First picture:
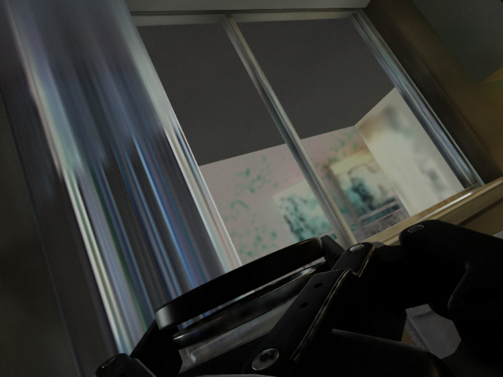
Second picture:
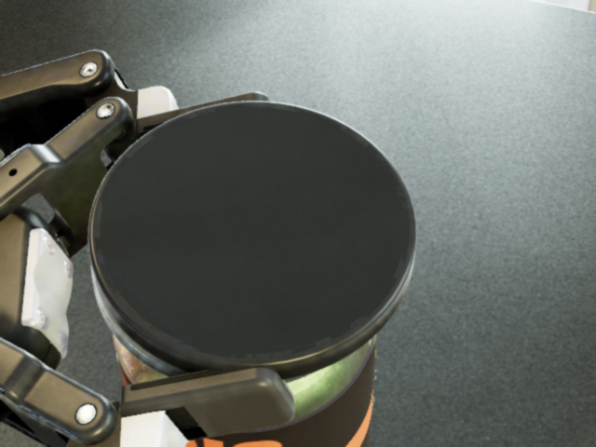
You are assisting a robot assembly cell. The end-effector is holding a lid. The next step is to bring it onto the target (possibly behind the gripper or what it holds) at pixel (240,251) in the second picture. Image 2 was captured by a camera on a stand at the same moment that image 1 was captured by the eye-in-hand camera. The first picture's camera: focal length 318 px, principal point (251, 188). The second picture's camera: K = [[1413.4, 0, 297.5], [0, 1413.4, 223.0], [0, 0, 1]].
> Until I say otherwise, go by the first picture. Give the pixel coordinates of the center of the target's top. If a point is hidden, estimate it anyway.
(249, 297)
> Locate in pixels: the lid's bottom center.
(247, 291)
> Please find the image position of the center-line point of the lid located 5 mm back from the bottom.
(243, 281)
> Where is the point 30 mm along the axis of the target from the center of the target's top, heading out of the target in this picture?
(223, 236)
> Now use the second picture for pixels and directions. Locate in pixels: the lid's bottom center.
(253, 243)
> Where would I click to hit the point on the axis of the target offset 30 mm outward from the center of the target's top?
(234, 178)
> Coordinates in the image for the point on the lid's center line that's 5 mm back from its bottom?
(252, 232)
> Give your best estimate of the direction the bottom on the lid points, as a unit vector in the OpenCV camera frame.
[-0.01, 0.59, 0.81]
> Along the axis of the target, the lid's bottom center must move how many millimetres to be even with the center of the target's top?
2.5 mm
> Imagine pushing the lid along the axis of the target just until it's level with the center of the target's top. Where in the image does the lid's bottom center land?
(253, 249)
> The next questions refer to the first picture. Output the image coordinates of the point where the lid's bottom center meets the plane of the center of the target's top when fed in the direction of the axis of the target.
(249, 297)
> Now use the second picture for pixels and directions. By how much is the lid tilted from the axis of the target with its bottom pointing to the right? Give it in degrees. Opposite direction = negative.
-1
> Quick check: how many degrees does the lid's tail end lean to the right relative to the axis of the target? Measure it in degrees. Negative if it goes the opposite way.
1
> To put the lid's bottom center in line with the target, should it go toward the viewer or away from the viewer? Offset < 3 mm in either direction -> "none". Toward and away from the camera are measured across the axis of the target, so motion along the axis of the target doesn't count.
none
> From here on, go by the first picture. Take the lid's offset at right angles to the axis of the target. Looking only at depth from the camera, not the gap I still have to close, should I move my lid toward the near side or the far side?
Toward the near side.
